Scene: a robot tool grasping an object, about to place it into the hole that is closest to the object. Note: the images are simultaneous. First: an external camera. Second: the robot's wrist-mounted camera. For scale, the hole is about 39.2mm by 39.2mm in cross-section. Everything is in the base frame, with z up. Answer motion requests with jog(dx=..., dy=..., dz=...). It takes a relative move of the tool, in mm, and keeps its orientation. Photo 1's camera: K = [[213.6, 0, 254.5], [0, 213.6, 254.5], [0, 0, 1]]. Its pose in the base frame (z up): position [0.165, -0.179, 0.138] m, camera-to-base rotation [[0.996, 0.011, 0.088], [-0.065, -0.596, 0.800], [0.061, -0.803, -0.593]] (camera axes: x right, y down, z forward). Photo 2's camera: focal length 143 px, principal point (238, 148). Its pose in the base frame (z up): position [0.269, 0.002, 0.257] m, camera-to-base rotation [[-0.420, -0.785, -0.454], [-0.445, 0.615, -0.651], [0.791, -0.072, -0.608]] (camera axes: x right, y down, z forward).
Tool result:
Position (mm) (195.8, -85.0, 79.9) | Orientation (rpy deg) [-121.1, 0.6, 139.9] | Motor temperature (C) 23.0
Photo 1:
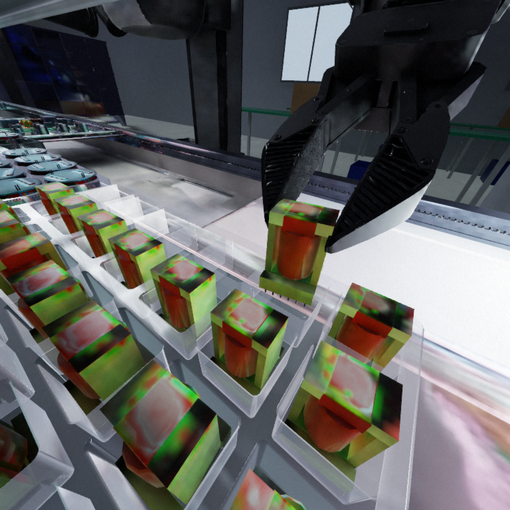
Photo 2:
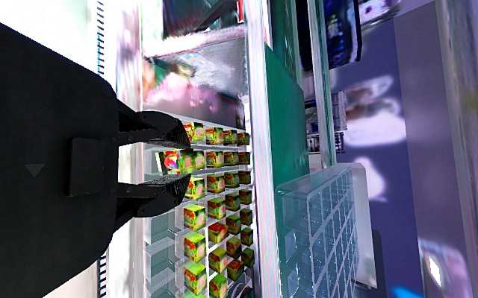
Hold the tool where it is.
jog(dx=0.0, dy=0.0, dz=0.0)
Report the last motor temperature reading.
23.0 C
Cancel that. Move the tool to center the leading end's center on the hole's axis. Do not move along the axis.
jog(dx=1.1, dy=0.3, dz=0.0)
